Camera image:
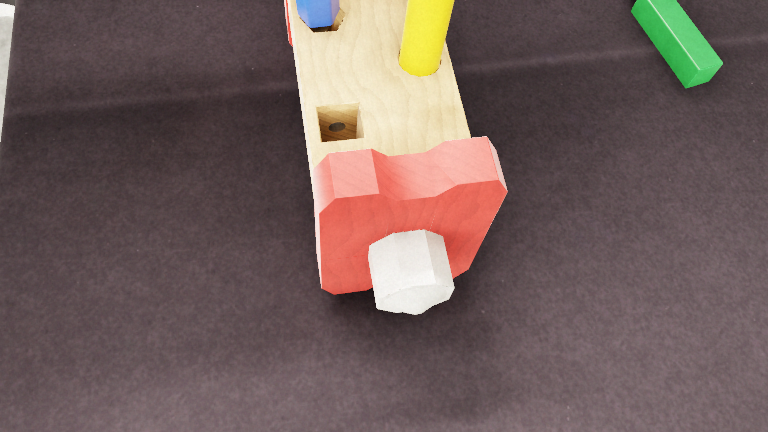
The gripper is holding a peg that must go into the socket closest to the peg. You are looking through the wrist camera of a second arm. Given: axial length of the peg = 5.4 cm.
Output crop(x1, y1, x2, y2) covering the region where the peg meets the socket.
crop(260, 0, 360, 100)
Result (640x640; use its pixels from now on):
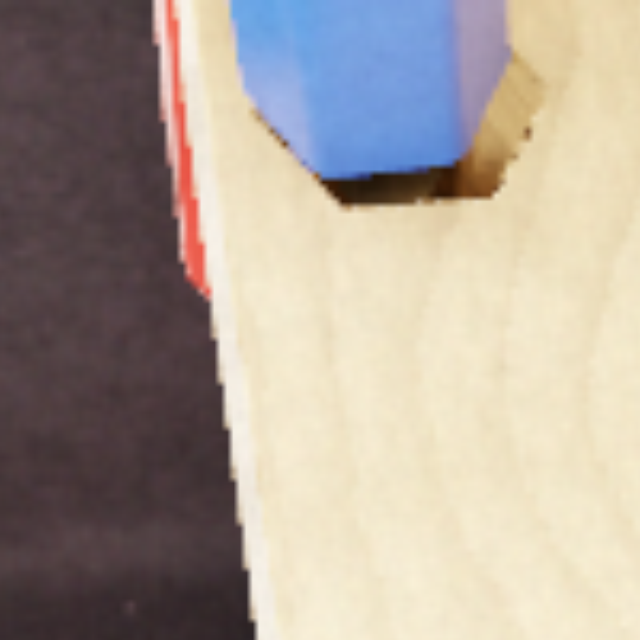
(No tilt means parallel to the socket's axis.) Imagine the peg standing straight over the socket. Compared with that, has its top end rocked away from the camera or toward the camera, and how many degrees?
Toward the camera, 11 degrees.
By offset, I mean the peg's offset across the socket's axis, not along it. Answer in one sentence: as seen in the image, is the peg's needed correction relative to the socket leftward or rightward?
Its needed correction is rightward.
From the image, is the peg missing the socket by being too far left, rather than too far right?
Yes
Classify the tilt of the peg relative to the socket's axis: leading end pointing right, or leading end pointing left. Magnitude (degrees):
2 deg right
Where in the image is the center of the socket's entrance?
(399, 103)
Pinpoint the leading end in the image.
(375, 71)
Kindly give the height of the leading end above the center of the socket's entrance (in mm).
2
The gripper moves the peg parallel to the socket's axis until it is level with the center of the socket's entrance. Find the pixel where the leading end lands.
(376, 97)
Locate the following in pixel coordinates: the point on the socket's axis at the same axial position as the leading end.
(399, 77)
